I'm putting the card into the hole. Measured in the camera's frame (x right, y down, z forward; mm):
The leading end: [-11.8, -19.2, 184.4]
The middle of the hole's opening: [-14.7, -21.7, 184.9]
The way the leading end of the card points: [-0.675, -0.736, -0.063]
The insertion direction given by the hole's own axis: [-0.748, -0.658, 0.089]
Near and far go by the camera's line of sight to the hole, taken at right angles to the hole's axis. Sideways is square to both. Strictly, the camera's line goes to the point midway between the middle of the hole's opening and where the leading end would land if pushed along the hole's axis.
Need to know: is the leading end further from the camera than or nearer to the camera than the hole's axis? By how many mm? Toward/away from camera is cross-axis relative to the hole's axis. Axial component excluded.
nearer, 0.2 mm
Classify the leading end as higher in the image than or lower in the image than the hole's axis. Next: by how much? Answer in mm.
0.0 mm
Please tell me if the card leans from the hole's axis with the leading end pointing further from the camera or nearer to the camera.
nearer
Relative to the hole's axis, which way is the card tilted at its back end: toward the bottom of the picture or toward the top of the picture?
down
